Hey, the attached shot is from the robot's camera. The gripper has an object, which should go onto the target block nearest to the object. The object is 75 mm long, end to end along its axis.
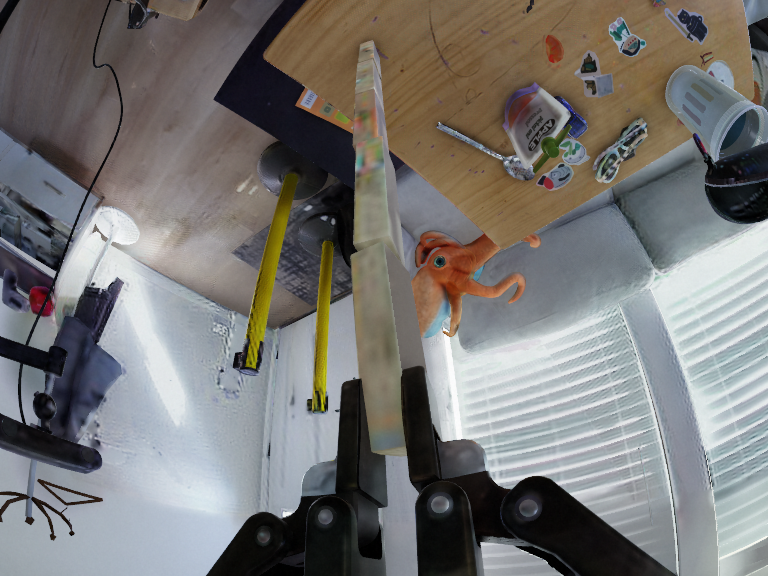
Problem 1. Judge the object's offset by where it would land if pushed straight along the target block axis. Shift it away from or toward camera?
Toward
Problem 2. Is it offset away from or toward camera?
Away
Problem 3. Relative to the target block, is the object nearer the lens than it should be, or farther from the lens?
Farther
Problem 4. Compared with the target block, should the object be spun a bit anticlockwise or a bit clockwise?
clockwise
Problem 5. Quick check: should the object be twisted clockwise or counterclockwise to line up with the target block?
clockwise
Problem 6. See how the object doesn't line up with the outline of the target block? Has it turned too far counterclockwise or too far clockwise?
counterclockwise
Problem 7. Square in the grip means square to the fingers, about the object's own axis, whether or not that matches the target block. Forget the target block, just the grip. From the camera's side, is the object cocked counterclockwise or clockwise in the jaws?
counterclockwise
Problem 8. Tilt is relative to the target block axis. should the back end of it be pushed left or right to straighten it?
left
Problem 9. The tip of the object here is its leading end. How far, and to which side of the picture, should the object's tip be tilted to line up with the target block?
3° to the right
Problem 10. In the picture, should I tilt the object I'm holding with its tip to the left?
No
